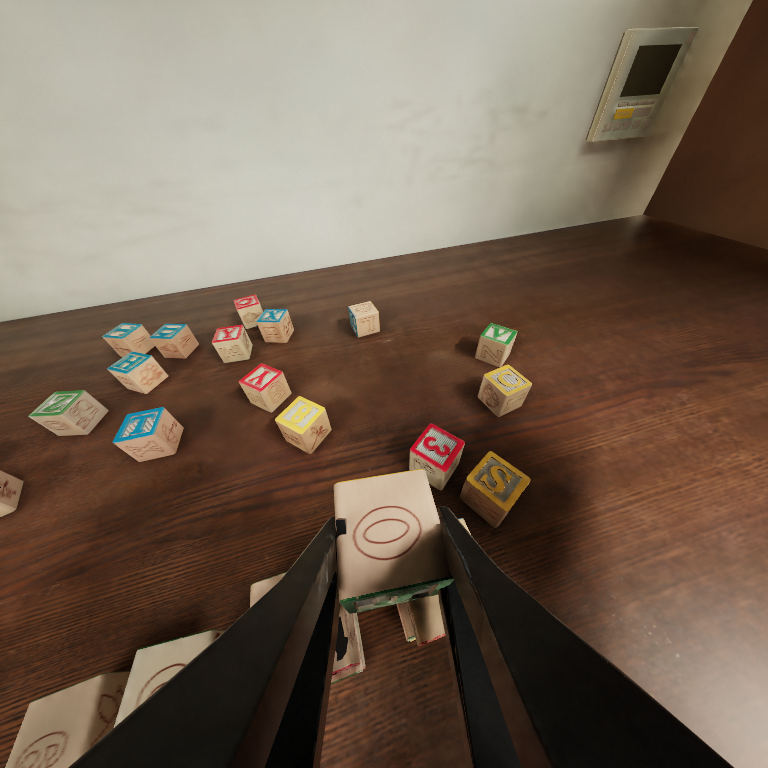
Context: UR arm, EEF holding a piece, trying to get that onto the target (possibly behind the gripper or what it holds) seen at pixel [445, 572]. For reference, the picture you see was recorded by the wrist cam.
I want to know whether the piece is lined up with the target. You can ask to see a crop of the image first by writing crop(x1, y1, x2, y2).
crop(290, 370, 670, 750)
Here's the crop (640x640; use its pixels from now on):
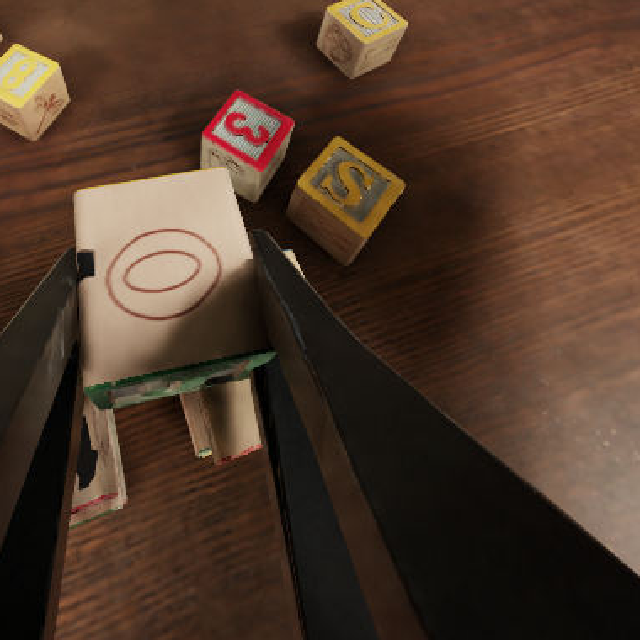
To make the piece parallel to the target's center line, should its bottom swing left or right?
Right
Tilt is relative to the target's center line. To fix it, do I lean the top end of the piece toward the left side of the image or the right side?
Left side
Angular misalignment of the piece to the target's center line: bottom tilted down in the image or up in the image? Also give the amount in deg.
0°
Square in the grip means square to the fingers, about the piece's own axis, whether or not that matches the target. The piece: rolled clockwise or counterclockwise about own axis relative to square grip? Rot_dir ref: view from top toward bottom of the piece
Counterclockwise
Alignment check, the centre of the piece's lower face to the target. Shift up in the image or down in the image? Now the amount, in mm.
Down, 6 mm
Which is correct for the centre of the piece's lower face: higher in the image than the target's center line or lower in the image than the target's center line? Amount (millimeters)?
Higher, 6 mm
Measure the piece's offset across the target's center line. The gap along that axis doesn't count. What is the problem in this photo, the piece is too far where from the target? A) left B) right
A
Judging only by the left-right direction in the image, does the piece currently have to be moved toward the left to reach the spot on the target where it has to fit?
No
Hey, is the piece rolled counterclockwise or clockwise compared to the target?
Clockwise
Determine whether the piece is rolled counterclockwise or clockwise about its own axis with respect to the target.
Clockwise
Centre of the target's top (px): [261, 340]
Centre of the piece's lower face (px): [163, 306]
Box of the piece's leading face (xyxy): [88, 223, 252, 411]
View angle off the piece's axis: 13°
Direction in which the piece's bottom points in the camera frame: [-0.01, 0.69, 0.72]
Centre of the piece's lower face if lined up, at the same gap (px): [263, 337]
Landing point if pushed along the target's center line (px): [164, 309]
